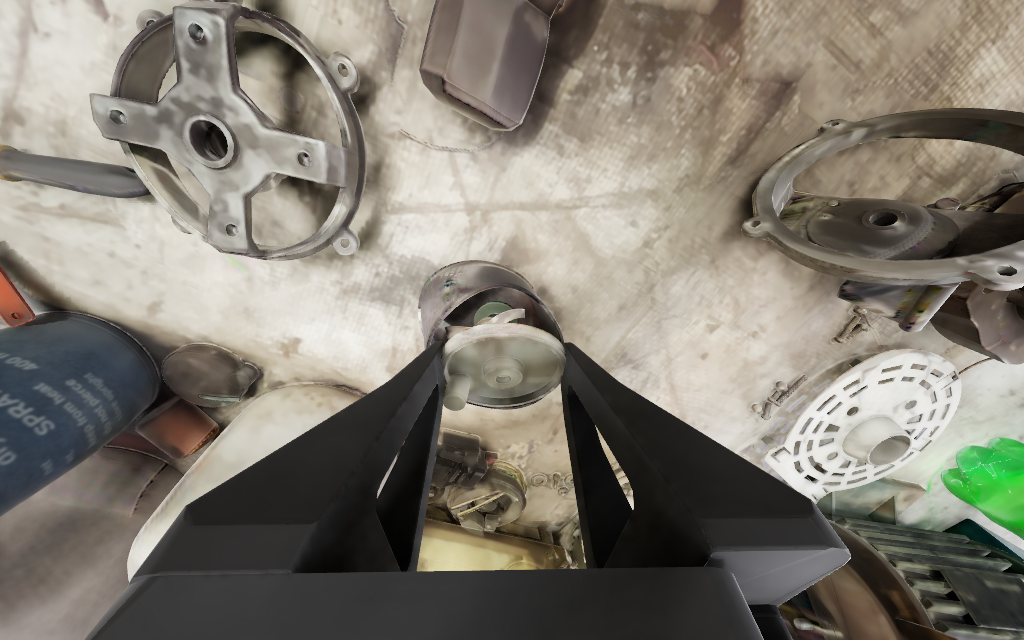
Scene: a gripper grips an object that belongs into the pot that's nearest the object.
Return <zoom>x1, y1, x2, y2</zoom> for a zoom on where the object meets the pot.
<zoom>340, 130, 710, 500</zoom>
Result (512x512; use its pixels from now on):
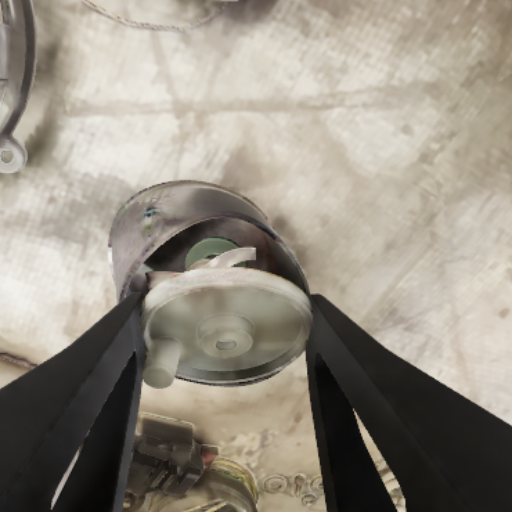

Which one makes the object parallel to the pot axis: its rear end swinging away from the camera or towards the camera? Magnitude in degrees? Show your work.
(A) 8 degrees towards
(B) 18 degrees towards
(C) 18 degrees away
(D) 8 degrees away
If it were straight, the object would be seen about 35° from end-on
It's seen about 53° from end-on
Its rear end leans 53 - 35 = 18° away from the camera, so its leading end points towards the camera
Final answer: B

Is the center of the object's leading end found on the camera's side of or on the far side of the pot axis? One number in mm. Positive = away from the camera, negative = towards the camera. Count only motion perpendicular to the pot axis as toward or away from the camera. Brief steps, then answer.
Leading end at (226, 320), pot at (220, 311)
Gap along the axis ≈ 40.1 mm
Pushed straight in, it lands at (220, 251)
Its miss has a component of 59.0 px towards the camera
Scale that way ≈ 2.48 px/mm
Offset = 59.0 / 2.48 = 23.8 mm
Final answer: -23.8
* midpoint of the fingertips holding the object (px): (226, 312)
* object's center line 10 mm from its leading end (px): (227, 353)
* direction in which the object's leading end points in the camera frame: [-0.04, -0.72, 0.69]
